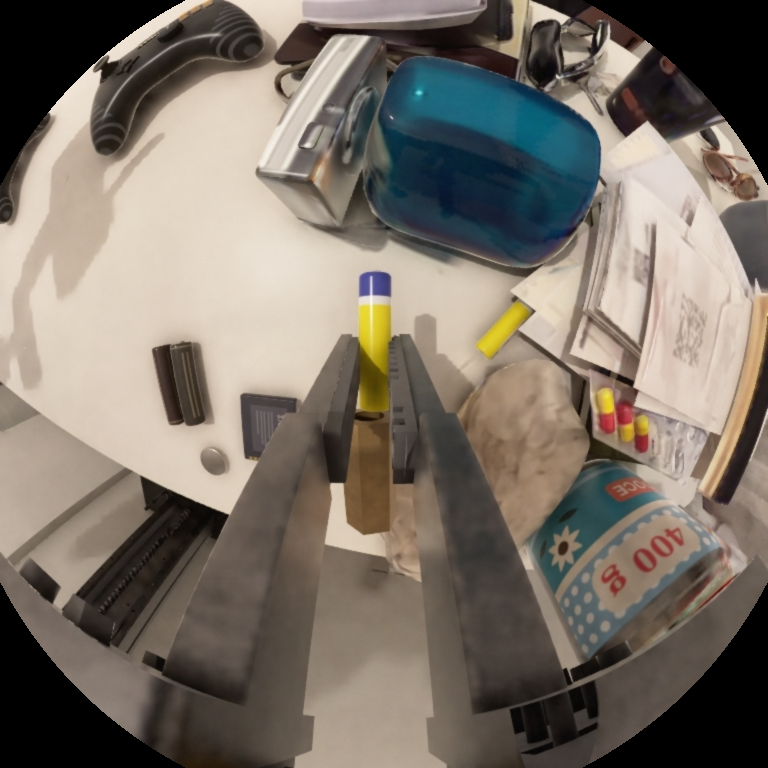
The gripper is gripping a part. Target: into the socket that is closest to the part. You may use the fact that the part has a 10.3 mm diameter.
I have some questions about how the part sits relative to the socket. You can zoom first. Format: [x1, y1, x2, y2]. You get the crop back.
[290, 300, 440, 450]
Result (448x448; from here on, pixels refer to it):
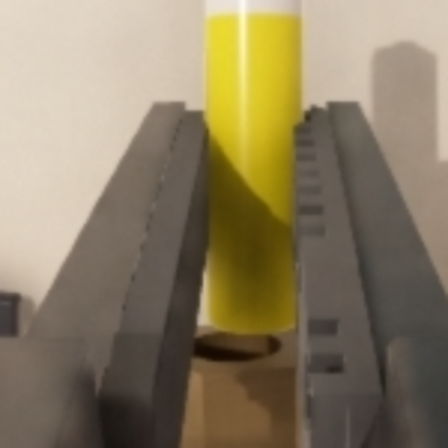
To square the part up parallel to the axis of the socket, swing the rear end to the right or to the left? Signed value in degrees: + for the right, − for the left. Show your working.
Leading end at (254, 326)
30 mm back along its center line: (253, 44)
If it were straight, that would be at (249, 43)
The difference has a component of 4.9 px to the right
At about 9.7 px/mm, that's 4.9 / 9.7 = 0.5 mm
Its rear end leans asin(0.5 / 30) = 1° that way, so its leading end points to the left
Answer: -1
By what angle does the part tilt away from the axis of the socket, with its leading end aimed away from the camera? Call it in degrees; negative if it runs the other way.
-4
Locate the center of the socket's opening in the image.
(233, 345)
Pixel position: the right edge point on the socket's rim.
(282, 344)
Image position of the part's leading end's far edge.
(253, 315)
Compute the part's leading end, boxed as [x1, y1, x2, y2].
[206, 315, 302, 337]
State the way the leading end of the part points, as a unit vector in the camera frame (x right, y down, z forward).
[0.00, 0.99, 0.15]
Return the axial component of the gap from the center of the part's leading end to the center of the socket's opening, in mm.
3.4
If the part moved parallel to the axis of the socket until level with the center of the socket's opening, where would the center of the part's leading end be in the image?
(255, 355)
